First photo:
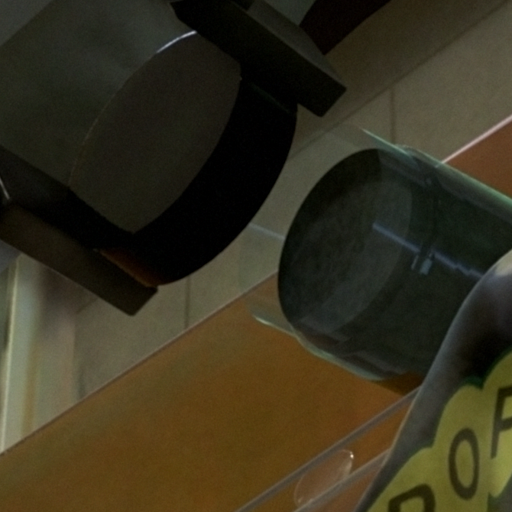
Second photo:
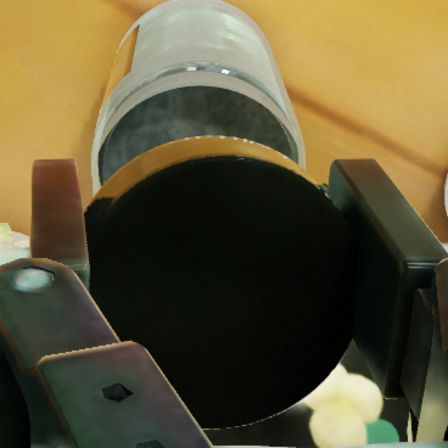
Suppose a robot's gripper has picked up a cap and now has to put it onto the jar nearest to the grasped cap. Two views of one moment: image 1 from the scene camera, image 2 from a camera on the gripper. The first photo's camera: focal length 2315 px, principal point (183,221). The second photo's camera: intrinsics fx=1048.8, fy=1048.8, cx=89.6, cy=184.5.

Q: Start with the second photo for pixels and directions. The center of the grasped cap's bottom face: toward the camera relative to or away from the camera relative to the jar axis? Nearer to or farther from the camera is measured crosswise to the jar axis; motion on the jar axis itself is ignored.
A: away
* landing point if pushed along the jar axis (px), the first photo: (353,248)
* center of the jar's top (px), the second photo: (197,174)
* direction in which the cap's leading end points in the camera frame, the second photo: [-0.05, -0.28, 0.96]
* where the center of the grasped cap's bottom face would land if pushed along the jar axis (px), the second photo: (202,195)
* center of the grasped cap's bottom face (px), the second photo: (206,268)
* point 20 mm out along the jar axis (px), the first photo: (258,198)
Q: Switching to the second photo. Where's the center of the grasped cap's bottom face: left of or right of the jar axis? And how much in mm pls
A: right, 0.8 mm
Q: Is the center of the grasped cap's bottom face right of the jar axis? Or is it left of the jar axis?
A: right
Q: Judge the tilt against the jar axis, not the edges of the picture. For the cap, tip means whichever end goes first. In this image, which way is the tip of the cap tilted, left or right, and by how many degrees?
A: Left, 8 degrees
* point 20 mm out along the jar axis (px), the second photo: (199,211)
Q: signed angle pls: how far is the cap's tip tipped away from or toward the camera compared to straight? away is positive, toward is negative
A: +3°
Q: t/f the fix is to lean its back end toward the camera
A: false
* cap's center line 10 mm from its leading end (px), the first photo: (164,145)
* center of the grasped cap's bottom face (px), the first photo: (205,175)
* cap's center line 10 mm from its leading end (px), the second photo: (216,291)
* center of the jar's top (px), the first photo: (342,240)
